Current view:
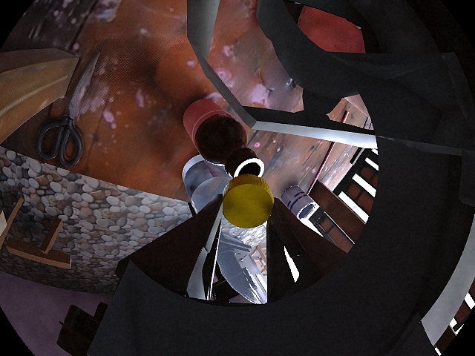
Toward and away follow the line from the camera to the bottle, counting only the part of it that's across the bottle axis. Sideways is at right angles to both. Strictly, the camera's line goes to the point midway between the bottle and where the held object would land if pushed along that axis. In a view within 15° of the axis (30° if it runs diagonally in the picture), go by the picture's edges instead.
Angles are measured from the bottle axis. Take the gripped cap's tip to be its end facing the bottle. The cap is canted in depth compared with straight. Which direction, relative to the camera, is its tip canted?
Away from the camera

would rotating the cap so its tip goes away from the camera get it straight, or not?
no

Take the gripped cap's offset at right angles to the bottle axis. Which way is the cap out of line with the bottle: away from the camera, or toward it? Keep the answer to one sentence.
It is out of line toward the camera.

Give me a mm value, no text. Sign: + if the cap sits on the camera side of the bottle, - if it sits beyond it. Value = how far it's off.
6.4

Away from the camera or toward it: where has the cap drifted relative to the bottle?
Toward it

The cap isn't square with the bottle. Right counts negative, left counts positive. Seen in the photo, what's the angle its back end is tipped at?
11.3°

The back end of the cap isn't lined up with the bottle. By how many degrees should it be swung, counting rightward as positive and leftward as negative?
+11.3°

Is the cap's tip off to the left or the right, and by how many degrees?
The right, 11.3°

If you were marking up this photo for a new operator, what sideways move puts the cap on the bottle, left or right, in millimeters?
Right, 11.3 mm
